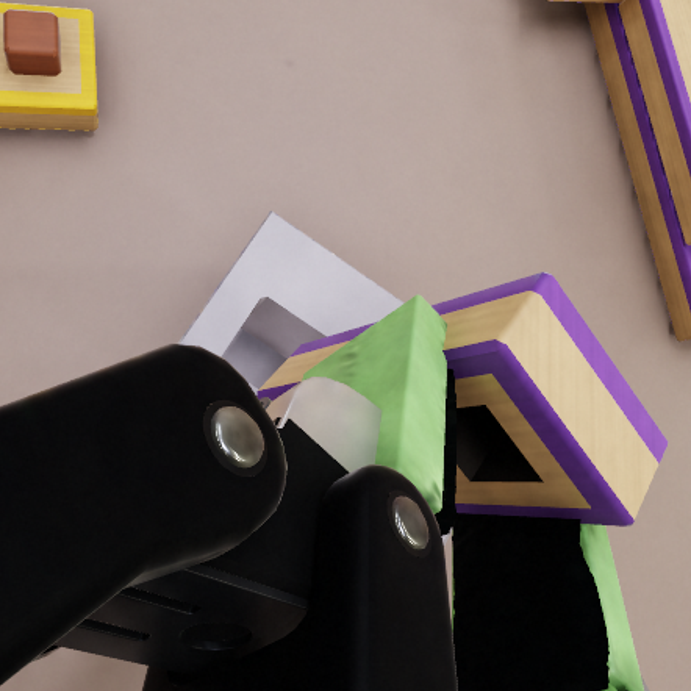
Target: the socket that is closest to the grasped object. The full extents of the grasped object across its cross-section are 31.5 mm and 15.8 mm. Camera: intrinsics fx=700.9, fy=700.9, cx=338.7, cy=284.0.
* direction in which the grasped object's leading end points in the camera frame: [-0.56, 0.22, 0.80]
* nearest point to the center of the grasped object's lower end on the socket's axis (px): (322, 361)

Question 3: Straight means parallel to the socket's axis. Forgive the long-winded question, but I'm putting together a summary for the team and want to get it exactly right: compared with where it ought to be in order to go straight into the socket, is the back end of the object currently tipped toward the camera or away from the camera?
Away
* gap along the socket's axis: 13.8 mm

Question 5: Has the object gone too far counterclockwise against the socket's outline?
No
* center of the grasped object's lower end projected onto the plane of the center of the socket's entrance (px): (307, 429)

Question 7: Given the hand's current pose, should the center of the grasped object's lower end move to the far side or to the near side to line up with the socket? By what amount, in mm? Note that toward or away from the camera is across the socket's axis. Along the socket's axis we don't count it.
far side, 3.5 mm

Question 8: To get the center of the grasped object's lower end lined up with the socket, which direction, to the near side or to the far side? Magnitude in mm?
far side, 3.5 mm

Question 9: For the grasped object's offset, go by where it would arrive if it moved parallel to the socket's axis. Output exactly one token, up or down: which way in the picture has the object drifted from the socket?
down
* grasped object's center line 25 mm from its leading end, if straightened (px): (367, 419)
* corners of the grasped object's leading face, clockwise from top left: (301, 341), (392, 455), (350, 512), (251, 395)

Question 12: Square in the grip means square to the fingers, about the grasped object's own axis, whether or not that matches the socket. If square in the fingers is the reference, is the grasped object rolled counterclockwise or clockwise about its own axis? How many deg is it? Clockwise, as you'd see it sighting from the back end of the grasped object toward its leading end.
clockwise, 7.9°
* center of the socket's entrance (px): (304, 369)
